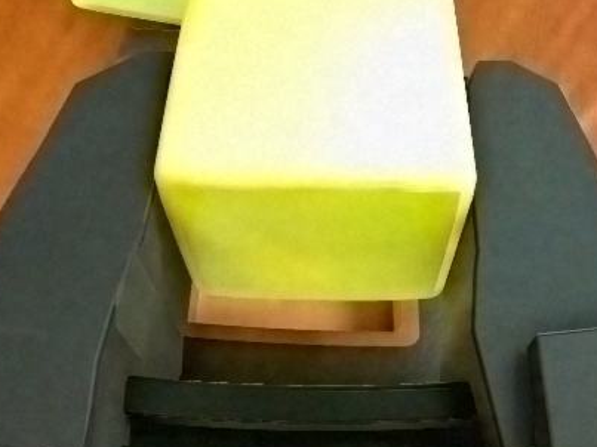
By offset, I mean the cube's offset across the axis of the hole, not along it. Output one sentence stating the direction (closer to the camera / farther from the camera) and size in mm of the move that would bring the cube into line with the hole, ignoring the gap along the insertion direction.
Move it 6.2 mm farther from the camera.
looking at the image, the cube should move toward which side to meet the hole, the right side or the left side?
the left side
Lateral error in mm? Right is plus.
4.4 mm
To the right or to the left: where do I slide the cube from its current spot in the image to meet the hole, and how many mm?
To the left, 4.4 mm
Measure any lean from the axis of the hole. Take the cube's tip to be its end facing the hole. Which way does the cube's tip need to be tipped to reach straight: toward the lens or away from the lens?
Toward the lens, by 5°.
